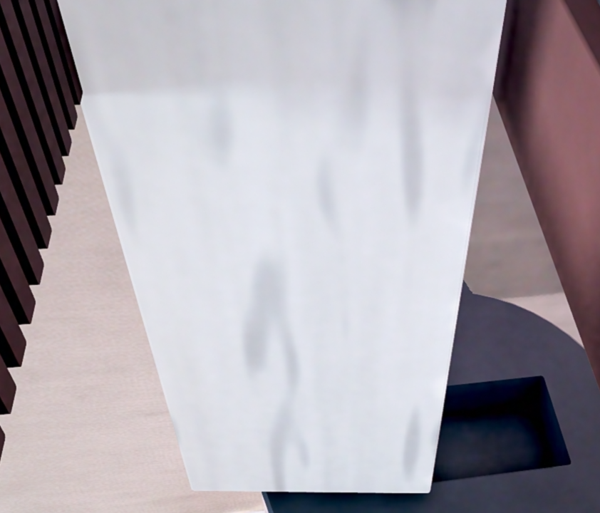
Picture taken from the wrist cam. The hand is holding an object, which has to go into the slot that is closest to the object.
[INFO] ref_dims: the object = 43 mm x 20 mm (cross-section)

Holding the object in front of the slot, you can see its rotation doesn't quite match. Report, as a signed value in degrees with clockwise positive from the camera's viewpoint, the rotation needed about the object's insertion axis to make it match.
-8 degrees
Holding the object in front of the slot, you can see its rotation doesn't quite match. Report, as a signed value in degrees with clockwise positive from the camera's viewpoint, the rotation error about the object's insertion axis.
+8 degrees
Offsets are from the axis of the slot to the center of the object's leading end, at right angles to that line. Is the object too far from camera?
No
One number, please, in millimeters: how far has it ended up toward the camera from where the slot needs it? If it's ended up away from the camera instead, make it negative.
+4.4 mm
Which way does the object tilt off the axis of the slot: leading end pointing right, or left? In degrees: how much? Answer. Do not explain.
0°
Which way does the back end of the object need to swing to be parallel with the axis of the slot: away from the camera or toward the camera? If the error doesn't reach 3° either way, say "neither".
neither
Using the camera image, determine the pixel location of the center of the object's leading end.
[316, 444]
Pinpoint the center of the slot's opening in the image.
[450, 430]
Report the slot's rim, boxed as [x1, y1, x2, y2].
[332, 375, 571, 494]
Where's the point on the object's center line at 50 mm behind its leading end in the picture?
[307, 263]
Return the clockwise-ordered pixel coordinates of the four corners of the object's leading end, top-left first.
[209, 397], [428, 402], [430, 494], [190, 492]
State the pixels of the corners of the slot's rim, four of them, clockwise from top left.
[332, 398], [543, 375], [571, 464], [342, 494]
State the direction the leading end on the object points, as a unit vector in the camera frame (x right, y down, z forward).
[-0.09, 0.69, 0.72]
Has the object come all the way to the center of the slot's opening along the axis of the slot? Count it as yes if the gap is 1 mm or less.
Yes
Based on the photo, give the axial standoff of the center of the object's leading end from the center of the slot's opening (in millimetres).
0.7 mm
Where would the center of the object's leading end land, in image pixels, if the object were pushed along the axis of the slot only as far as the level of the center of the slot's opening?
[316, 446]
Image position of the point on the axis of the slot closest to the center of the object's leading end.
[450, 428]
